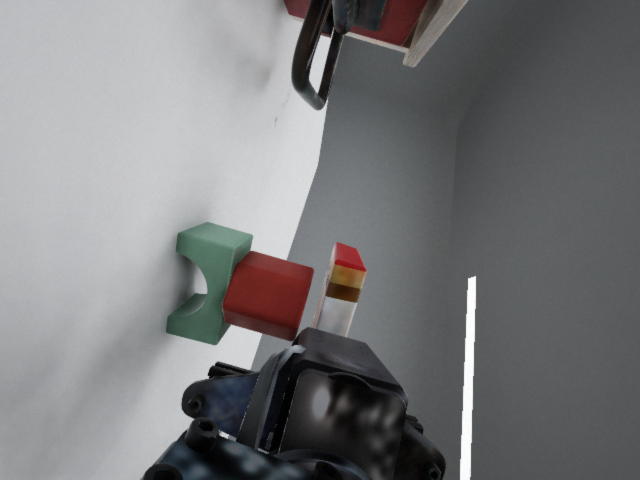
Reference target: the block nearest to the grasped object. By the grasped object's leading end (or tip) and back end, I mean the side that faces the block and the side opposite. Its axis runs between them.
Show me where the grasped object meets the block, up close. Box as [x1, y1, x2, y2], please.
[240, 200, 450, 410]
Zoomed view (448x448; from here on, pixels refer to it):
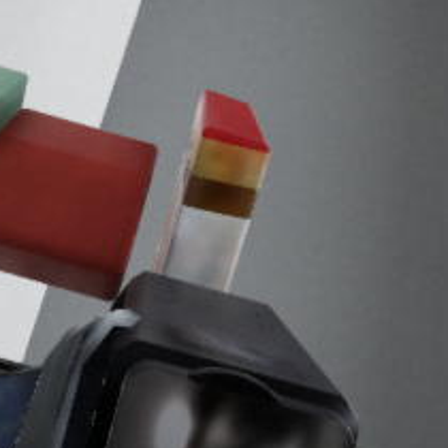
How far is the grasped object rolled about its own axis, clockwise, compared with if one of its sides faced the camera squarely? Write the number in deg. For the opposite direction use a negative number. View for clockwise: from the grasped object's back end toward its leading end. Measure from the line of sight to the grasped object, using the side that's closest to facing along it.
-26
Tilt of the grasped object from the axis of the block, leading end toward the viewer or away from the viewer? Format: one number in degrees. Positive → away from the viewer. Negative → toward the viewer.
1
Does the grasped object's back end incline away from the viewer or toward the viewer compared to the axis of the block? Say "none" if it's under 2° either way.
none
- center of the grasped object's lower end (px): (166, 229)
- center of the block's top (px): (138, 221)
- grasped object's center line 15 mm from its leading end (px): (217, 243)
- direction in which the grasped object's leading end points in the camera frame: [-0.96, -0.26, 0.01]
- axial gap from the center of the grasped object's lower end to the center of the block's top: 8.2 mm
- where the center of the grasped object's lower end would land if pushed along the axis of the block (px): (138, 221)
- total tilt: 1°
